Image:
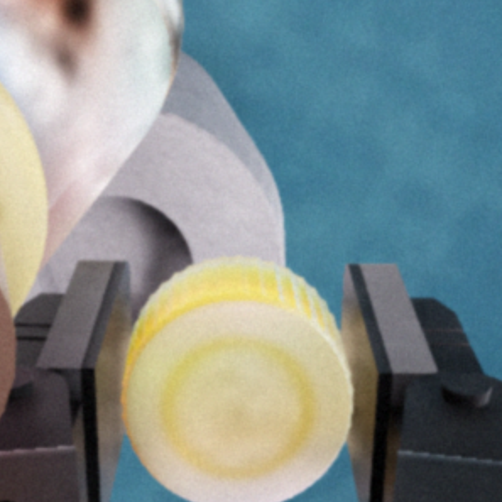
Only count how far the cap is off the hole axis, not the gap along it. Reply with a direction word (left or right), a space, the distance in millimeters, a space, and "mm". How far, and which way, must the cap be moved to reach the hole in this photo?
left 23 mm
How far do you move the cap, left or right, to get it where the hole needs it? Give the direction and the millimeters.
23 mm left
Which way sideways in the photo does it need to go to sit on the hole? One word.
left
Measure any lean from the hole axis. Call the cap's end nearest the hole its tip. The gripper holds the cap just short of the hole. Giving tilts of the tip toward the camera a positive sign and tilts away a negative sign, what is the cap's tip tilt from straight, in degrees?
-4°
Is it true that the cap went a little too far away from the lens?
No
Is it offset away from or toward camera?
Toward
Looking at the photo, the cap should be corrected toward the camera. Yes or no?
No
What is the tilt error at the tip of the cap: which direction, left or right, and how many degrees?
Left, 2°
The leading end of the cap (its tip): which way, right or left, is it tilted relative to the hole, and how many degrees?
Left, 2°
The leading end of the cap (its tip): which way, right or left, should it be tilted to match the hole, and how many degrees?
Right, 2°
